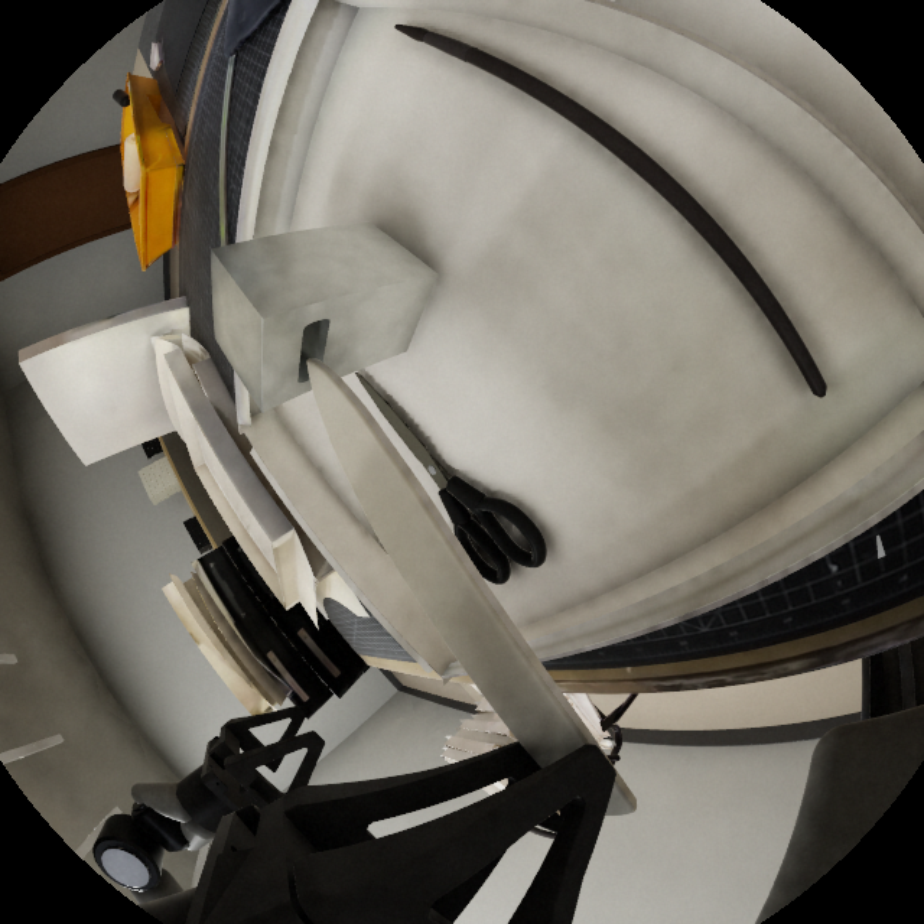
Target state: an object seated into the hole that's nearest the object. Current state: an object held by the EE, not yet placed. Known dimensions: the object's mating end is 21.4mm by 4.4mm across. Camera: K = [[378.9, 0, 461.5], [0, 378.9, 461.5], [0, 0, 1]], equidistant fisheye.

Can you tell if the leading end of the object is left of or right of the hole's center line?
left
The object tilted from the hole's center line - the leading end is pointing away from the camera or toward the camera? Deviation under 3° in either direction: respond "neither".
neither
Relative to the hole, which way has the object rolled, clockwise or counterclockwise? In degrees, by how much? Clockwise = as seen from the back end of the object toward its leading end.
clockwise, 15°
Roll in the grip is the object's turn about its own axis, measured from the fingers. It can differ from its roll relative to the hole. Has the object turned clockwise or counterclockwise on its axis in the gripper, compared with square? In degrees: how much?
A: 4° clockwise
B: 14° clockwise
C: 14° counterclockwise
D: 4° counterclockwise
B
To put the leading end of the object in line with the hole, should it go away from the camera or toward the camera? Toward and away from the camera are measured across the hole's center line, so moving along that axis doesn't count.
toward
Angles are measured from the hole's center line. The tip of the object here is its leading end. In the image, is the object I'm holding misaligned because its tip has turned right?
Yes
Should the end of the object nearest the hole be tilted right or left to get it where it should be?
left
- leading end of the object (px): [311, 358]
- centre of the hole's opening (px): [312, 352]
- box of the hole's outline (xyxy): [298, 319, 329, 382]
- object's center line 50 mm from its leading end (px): [380, 483]
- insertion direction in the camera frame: [-0.68, -0.72, 0.16]
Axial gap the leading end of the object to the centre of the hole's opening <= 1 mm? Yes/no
yes
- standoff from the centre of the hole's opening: 0.4 mm
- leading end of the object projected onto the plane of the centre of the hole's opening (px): [310, 358]
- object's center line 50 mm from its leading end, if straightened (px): [403, 466]
